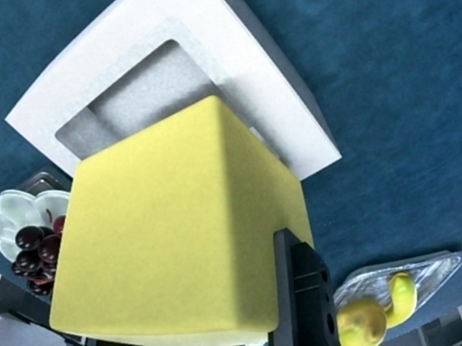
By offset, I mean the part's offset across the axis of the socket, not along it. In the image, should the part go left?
Yes
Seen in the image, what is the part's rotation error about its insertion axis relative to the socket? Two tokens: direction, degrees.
clockwise 4
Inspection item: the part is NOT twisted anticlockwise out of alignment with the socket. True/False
True
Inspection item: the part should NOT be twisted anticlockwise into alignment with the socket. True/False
False
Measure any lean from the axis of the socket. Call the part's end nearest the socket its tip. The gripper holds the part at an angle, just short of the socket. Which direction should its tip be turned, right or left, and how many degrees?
Right, 4 degrees
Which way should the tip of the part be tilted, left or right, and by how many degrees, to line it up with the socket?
Right, 4 degrees
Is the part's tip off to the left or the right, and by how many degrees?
The left, 4°
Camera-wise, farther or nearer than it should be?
Farther
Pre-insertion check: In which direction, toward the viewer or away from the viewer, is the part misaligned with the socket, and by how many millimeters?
Away from the viewer, 2.9 mm
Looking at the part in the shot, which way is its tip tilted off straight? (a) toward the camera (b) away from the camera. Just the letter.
a
